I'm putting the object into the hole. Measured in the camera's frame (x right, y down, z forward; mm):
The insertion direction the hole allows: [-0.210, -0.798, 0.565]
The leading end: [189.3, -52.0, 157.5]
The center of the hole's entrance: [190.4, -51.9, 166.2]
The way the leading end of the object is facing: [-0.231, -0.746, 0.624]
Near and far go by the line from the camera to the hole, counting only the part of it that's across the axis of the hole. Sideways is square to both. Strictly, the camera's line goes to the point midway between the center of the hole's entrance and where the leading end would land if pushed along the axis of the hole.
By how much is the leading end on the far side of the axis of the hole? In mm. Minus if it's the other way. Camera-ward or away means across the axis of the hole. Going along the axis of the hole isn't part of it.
-5

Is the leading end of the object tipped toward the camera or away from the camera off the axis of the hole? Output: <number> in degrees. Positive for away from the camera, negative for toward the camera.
1

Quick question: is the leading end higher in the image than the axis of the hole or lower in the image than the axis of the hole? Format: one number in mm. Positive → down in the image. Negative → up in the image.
-6

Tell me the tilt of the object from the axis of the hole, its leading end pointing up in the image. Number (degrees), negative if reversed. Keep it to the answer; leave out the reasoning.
-5
